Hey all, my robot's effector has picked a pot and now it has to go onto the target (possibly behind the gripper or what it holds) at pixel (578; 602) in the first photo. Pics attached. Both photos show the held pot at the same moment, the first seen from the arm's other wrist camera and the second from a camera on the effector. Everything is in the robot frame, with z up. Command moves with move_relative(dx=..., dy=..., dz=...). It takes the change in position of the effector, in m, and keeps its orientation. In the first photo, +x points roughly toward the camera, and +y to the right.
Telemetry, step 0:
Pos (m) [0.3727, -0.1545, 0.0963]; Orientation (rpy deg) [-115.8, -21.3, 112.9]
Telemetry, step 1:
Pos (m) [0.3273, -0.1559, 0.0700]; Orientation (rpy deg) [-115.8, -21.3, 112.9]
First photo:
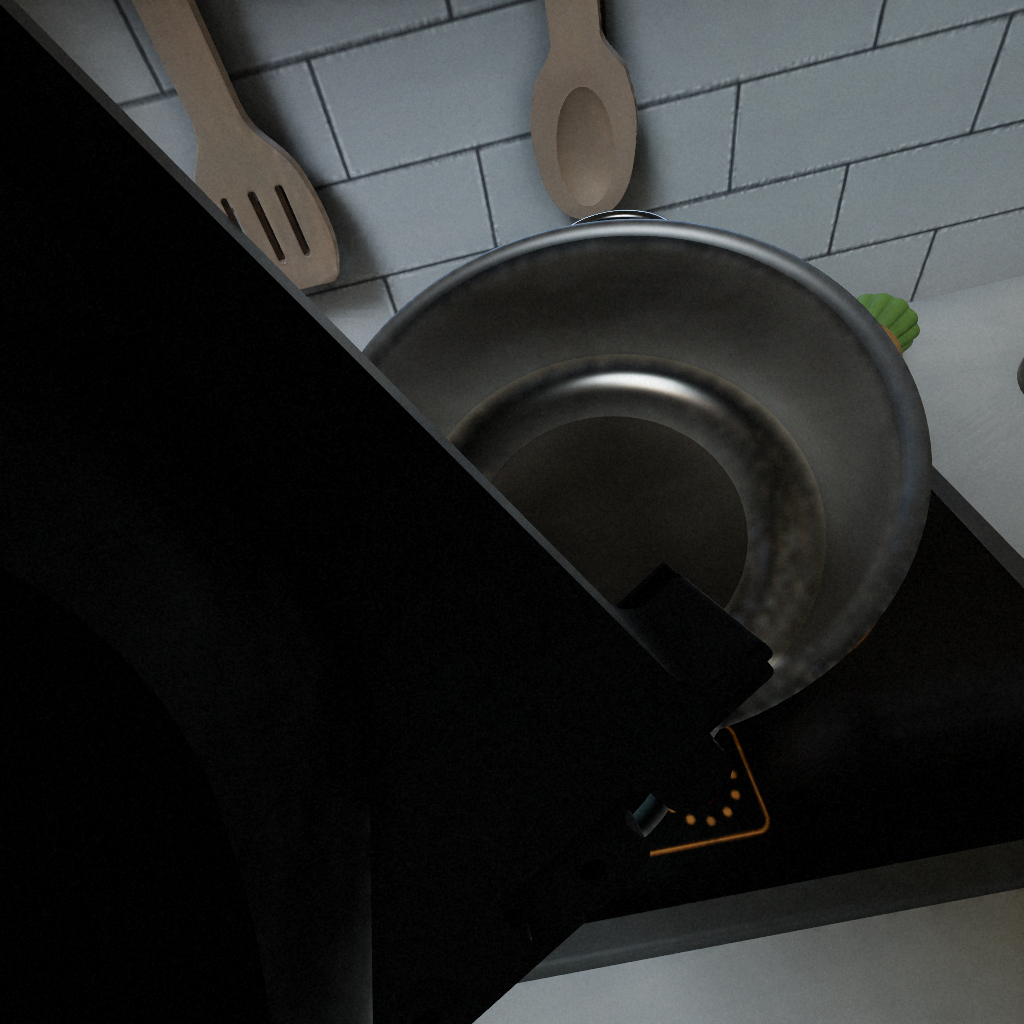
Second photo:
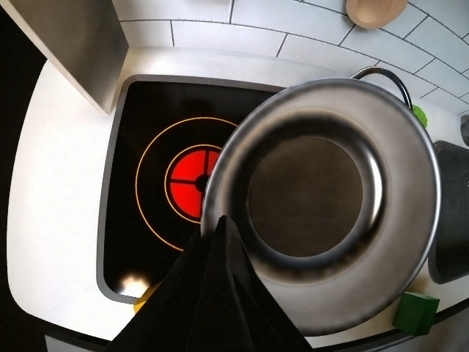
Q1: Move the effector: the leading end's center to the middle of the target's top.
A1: move_relative(dx=-0.0063, dy=-0.0105, dz=-0.0428)

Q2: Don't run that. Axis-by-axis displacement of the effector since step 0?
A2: [-0.0454, -0.0014, -0.0263]

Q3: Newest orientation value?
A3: [-115.8, -21.3, 112.9]
